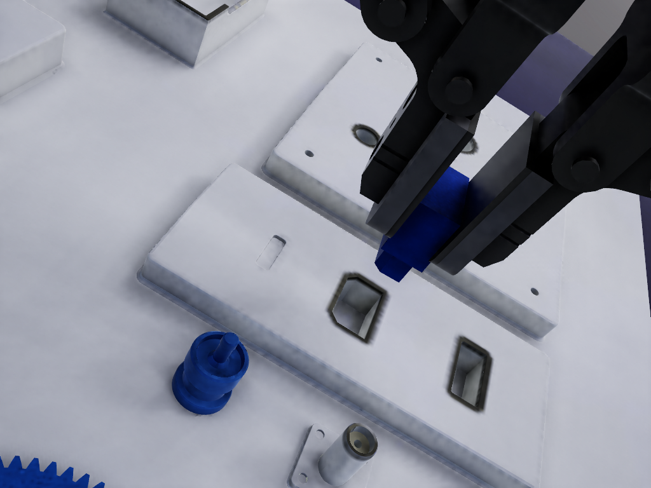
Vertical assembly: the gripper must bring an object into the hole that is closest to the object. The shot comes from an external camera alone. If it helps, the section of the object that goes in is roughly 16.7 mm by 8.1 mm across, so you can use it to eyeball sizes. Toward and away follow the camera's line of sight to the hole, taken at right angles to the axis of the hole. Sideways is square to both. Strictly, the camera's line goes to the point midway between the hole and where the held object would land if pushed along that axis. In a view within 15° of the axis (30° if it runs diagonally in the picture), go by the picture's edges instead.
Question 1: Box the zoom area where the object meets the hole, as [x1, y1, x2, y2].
[280, 140, 510, 370]
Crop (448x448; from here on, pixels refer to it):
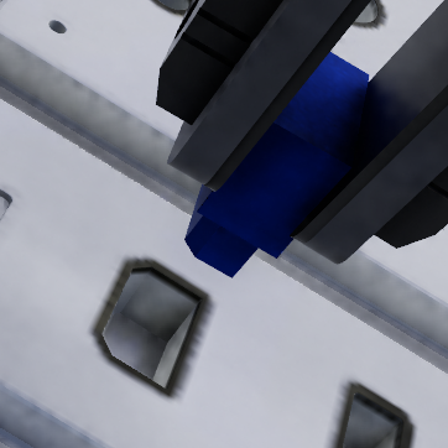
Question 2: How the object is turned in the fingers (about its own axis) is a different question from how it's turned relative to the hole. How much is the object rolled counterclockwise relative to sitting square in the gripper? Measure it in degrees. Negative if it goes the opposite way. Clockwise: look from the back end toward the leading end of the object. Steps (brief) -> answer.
Across its leading end, its midline runs from (192, 211) to (243, 239)
Square in the fingers, that would run from (192, 210) to (242, 239)
So it's rolled about 1° counterclockwise
Answer: 1
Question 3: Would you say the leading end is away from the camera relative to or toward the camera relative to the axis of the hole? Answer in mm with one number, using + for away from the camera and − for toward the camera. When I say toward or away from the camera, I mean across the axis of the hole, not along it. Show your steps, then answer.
Leading end at (217, 225), hole at (151, 320)
Gap along the axis ≈ 19.3 mm
Pushed straight in, it lands at (154, 308)
Its miss has a component of 11.5 px away from the camera
Scale that way ≈ 4.72 px/mm
Offset = 11.5 / 4.72 = 2.4 mm
Answer: 2.4
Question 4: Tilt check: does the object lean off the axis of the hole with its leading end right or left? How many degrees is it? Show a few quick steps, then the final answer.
Leading end at (217, 225)
20 mm back along its center line: (295, 126)
If it were straight, that would be at (294, 125)
The difference has a component of 1.7 px right
At about 8.03 px/mm, that's 1.7 / 8.03 = 0.2 mm
Its back end leans asin(0.2 / 20) = 1° that way, so its leading end points left
Answer: left, 1 deg
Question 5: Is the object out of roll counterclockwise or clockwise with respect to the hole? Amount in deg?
counterclockwise, 4 deg
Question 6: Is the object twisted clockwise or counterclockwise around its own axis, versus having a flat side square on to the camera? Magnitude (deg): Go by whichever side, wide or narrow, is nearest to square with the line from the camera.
counterclockwise, 14 deg
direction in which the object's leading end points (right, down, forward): [-0.42, 0.63, 0.65]
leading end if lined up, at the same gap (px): (215, 237)
